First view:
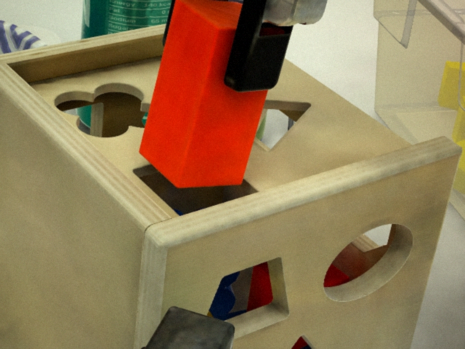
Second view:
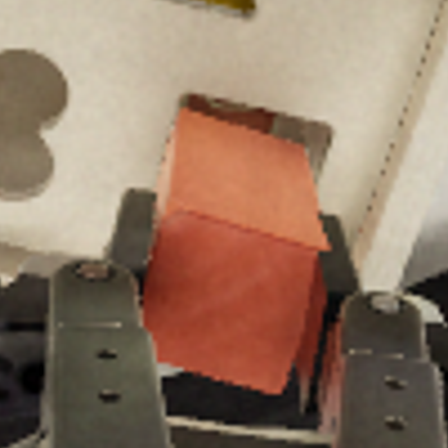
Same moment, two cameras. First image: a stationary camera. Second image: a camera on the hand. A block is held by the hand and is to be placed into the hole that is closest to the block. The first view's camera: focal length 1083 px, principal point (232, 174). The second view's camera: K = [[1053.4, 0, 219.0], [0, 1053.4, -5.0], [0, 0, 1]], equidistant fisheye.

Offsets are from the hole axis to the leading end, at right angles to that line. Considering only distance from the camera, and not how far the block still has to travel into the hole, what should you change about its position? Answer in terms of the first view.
Move it closer to the camera

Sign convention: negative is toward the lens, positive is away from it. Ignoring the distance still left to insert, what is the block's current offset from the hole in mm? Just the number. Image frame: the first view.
2.0

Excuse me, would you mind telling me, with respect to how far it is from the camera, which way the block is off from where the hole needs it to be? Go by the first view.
Too far from the camera

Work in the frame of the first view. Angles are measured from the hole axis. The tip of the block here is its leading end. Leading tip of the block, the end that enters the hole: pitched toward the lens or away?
Toward the lens

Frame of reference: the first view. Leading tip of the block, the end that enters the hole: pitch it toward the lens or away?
Away

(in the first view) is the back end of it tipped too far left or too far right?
right

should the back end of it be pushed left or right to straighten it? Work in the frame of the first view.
left

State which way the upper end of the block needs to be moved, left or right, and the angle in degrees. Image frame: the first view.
Left, 8 degrees

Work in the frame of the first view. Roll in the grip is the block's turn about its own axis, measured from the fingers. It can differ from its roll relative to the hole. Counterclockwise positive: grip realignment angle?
+10°

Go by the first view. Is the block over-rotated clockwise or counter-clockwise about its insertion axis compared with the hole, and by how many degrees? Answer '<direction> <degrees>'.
clockwise 3

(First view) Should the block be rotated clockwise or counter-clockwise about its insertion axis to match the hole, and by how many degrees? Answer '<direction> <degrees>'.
counter-clockwise 3

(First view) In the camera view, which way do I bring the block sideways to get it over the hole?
To the right
